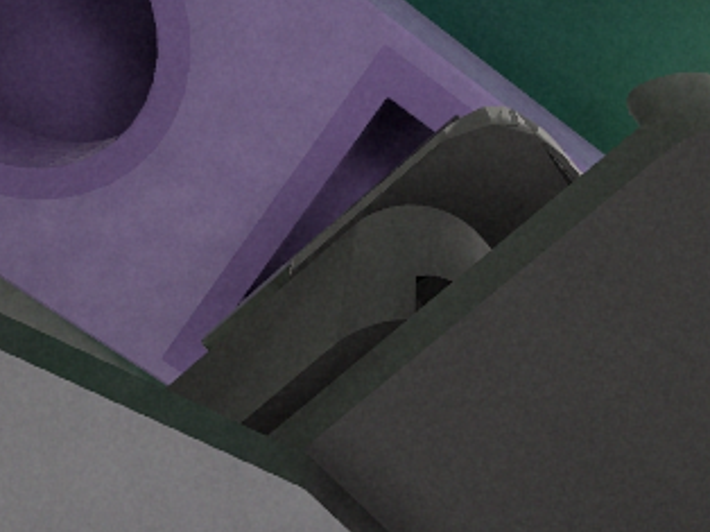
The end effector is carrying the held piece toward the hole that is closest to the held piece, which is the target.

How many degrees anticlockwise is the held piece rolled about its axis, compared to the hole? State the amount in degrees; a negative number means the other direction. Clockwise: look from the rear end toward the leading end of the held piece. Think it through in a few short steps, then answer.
Across its leading end, its midline runs from [296, 424] to [546, 215]
Matched to the hole, that would run from [322, 444] to [520, 191]
So it's rolled about 12° clockwise
Final answer: -12
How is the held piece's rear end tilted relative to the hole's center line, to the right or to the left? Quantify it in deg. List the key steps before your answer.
Leading end at [417, 322]
10 mm back along its center line: [417, 345]
If it were straight, that would be at [415, 344]
The difference has a component of 1.7 px to the right
At about 6.78 px/mm, that's 1.7 / 6.78 = 0.3 mm
Its rear end leans asin(0.3 / 10) = 2° that way, so its leading end points to the left
Final answer: right, 2°
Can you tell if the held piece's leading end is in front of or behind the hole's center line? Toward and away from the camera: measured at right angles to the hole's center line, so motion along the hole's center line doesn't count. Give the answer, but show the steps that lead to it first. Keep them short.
Leading end at [417, 322], hole at [397, 299]
Gap along the axis ≈ 21.0 mm
Pushed straight in, it lands at [421, 283]
Its miss has a component of 18.5 px toward the viewer
Scale that way ≈ 5.56 px/mm
Offset = 18.5 / 5.56 = 3.3 mm
Final answer: in front
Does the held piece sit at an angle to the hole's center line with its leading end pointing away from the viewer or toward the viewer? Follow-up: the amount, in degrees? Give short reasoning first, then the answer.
If it were straight, the held piece would be seen about 19° from end-on
It's seen about 20° from end-on
Its rear end leans 20 - 19 = 1° away from the viewer, so its leading end points toward the viewer
Final answer: toward, 1°
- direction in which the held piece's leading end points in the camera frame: [-0.04, -0.37, 0.93]
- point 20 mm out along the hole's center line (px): [392, 337]
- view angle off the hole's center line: 18°
